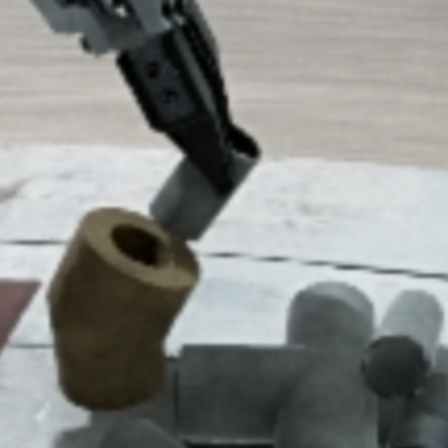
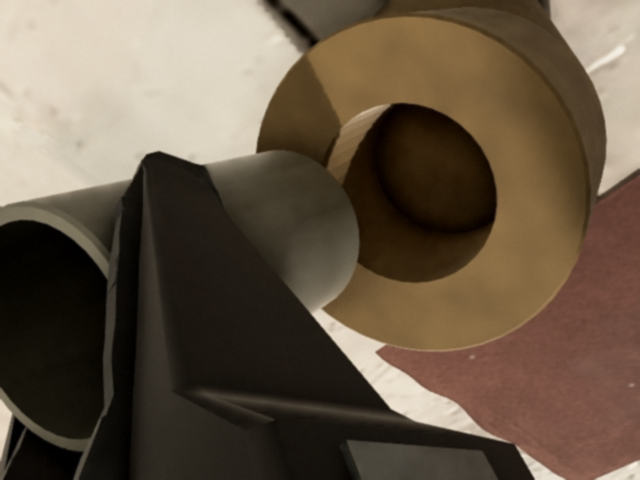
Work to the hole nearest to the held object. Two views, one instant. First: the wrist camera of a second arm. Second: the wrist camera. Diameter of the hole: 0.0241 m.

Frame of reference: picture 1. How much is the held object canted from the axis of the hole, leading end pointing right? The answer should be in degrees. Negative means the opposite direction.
-6
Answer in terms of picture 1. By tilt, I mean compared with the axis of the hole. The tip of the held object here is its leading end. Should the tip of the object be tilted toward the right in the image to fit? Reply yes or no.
yes
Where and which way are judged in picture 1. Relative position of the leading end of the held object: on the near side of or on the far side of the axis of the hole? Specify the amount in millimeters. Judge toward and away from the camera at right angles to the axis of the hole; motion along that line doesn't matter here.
12.8 mm to the far side
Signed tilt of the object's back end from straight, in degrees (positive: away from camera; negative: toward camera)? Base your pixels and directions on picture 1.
-2°
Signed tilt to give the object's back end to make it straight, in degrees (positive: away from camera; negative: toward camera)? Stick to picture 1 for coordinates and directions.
+2°
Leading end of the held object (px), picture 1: (174, 221)
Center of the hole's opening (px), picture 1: (142, 246)
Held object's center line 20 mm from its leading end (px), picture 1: (206, 178)
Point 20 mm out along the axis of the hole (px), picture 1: (168, 198)
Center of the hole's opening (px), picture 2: (402, 196)
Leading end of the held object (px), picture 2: (285, 232)
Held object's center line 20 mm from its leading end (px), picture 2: (187, 273)
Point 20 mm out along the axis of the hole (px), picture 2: (340, 247)
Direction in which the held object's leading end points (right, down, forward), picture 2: [0.47, -0.22, 0.85]
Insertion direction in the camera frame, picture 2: [0.43, -0.32, 0.84]
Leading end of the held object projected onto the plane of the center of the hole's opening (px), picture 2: (311, 215)
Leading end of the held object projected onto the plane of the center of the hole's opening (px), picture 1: (165, 239)
